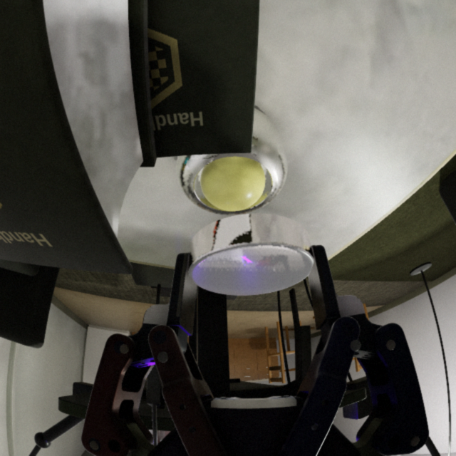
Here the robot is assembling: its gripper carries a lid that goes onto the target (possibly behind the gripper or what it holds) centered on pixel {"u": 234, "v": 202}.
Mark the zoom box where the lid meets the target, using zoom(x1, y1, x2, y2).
zoom(180, 120, 370, 310)
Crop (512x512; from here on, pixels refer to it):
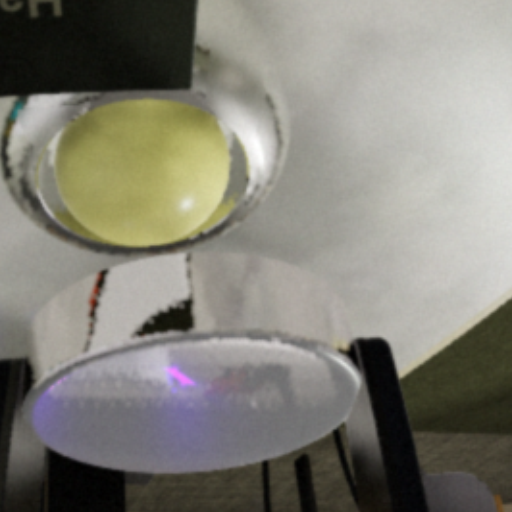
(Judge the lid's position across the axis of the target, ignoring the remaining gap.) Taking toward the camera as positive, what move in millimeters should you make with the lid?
2.4 mm
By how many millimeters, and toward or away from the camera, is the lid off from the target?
2.4 mm away from the camera.
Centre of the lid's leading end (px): (188, 352)
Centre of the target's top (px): (146, 222)
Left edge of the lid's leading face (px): (30, 362)
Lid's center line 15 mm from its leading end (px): (194, 422)
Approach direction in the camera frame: [-0.04, -0.82, 0.57]
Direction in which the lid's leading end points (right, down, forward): [-0.03, -0.82, 0.57]
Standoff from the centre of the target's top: 32.2 mm
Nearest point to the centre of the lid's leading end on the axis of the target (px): (155, 348)
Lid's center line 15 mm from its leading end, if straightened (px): (195, 422)
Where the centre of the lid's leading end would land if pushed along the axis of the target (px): (175, 226)
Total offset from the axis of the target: 6.9 mm
